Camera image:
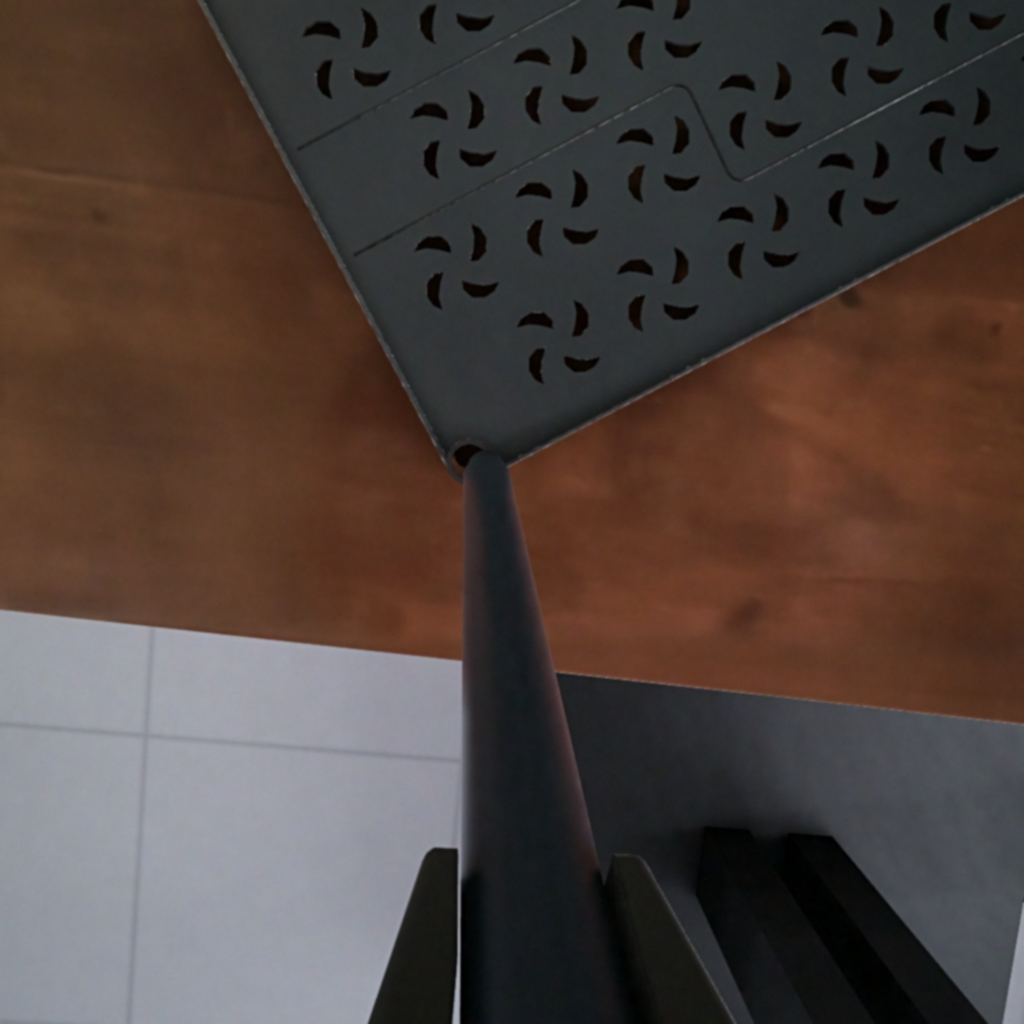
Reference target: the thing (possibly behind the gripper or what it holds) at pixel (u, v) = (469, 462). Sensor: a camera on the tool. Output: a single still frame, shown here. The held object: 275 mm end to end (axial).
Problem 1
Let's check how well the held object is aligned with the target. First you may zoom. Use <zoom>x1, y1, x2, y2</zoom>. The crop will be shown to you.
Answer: <zoom>450, 400, 580, 530</zoom>
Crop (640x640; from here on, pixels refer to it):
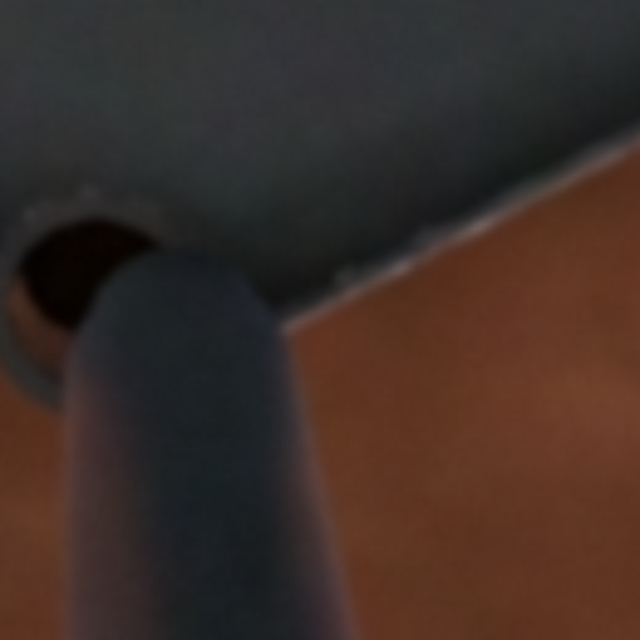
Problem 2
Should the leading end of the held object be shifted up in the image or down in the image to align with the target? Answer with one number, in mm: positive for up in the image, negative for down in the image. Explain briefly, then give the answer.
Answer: Leading end at [175, 332], target at [96, 306]
Gap along the axis ≈ 1.8 mm
Pushed straight in, it lands at [174, 330]
Its miss has a component of 25.0 px down in the image
Scale that way ≈ 13.76 px/mm
Offset = 25.0 / 13.76 = 1.8 mm
Answer: 1.8
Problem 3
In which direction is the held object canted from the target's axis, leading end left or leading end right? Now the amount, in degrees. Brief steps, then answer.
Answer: Leading end at [175, 332]
50 mm back along its center line: [192, 492]
If it were straight, that would be at [190, 391]
The difference has a component of 2.2 px right
At about 16.21 px/mm, that's 2.2 / 16.21 = 0.1 mm
Its rear end leans asin(0.1 / 50) = 0° that way
Answer: 0°
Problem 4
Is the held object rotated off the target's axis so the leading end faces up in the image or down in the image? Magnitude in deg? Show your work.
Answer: Leading end at [175, 332]
50 mm back along its center line: [192, 492]
If it were straight, that would be at [190, 391]
The difference has a component of 101.5 px down in the image
At about 16.14 px/mm, that's 101.5 / 16.14 = 6.3 mm
Its rear end leans asin(6.3 / 50) = 7° that way, so its leading end points up in the image
Answer: 7° up
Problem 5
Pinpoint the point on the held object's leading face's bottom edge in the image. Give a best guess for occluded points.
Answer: [175, 417]
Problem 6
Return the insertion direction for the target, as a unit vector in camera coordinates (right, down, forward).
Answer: [-0.05, -0.12, 0.99]
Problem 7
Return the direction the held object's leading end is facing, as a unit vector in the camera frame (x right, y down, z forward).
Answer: [-0.05, -0.24, 0.97]
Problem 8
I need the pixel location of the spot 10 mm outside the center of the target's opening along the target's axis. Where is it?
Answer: [96, 315]
